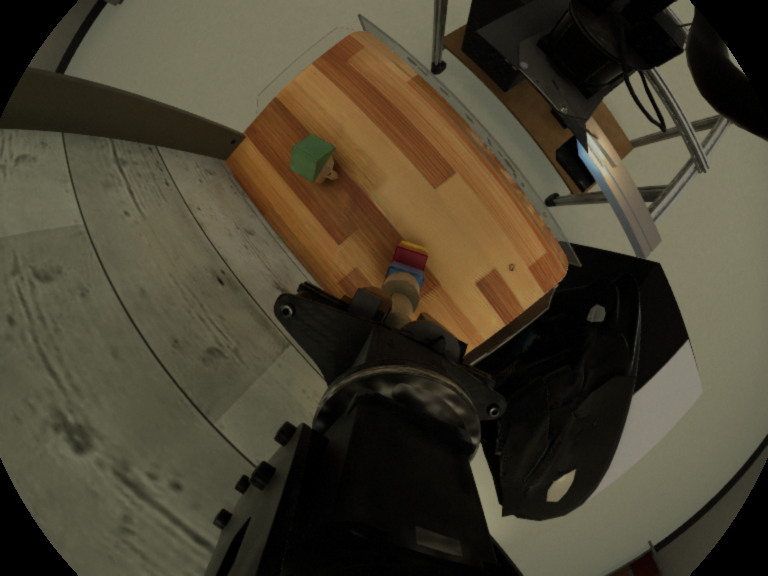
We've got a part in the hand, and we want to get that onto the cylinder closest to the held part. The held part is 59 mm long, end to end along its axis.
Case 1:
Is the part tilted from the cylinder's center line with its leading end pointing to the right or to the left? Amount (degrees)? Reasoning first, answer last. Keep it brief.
Leading end at (395, 310)
30 mm back along its center line: (395, 320)
If it were straight, that would be at (391, 325)
The difference has a component of 3.0 px to the right
At about 1.67 px/mm, that's 3.0 / 1.67 = 1.8 mm
Its rear end leans asin(1.8 / 30) = 3° that way, so its leading end points to the left
=> 3 degrees left
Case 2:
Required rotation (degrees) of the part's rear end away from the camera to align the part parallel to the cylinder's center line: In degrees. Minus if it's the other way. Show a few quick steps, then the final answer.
If it were straight, the part would be seen about 18° from end-on
It's seen about 13° from end-on
Its rear end leans 18 - 13 = 5° nearer to the camera, so its leading end points further from the camera
=> 5
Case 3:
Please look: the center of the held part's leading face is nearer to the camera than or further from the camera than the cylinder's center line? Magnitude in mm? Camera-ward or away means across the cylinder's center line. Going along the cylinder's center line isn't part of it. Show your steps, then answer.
Leading end at (395, 310), cylinder at (398, 299)
Gap along the axis ≈ 3.4 mm
Pushed straight on, it lands at (395, 308)
Its miss has a component of 9.6 px further from the camera
Scale that way ≈ 1.35 px/mm
Offset = 9.6 / 1.35 = 7.1 mm
=> 7.1 mm further
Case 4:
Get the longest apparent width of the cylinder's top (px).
42
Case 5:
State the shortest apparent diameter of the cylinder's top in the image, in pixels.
40
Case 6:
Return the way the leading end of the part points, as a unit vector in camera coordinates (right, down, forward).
[0.04, -0.14, 0.99]
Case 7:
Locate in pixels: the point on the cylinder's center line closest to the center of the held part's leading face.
(398, 300)
